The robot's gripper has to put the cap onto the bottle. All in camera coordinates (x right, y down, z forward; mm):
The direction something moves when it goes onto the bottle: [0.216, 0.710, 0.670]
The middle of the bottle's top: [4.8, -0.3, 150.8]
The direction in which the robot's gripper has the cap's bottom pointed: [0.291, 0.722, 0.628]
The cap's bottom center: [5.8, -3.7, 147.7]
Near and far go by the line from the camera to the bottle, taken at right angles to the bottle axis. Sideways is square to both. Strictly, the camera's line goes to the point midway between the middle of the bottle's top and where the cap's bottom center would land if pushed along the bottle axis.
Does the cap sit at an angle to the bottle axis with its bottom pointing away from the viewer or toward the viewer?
Toward
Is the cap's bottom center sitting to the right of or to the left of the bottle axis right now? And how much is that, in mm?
2.0 mm right
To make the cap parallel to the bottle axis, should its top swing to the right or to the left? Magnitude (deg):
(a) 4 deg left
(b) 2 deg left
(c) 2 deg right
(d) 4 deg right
d
